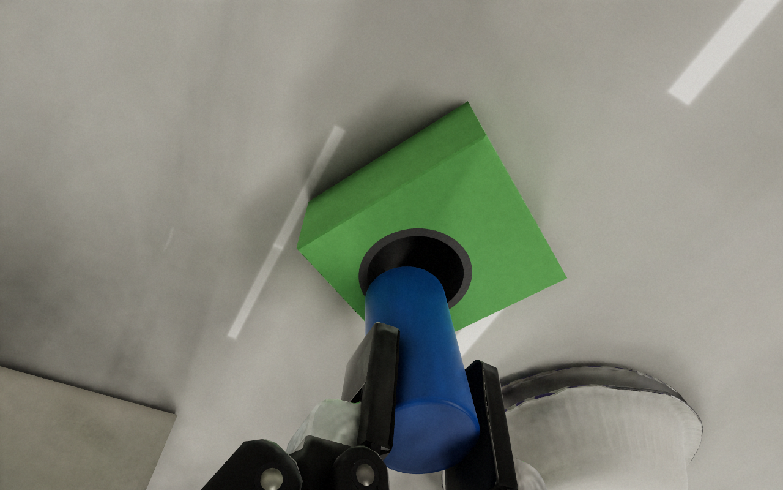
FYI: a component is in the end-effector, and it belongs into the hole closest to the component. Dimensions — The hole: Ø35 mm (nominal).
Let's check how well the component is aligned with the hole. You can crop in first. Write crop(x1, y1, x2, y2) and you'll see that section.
crop(230, 160, 560, 490)
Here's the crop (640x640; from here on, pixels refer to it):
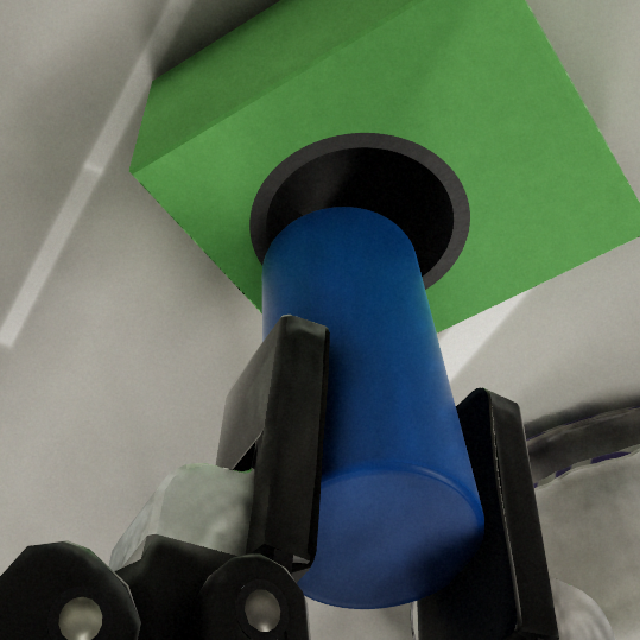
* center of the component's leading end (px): [339, 270]
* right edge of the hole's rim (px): [453, 218]
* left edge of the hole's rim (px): [266, 235]
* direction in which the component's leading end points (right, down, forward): [-0.05, -0.50, 0.87]
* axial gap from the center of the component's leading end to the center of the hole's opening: 1.7 mm
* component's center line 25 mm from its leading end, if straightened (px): [346, 366]
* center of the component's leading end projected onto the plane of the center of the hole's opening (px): [339, 264]
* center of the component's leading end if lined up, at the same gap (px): [360, 232]
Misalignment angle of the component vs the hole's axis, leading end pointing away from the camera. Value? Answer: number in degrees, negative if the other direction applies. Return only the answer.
3.3
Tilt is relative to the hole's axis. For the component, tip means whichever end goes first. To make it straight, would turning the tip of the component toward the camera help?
Yes
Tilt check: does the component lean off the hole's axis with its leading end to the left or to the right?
left
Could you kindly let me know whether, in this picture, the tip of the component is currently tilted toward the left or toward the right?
The tip is tilted toward the left.
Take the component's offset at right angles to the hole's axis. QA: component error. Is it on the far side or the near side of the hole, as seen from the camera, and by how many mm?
Far side, 8.5 mm
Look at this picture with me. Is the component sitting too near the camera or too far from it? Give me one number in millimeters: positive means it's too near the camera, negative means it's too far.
-8.5 mm
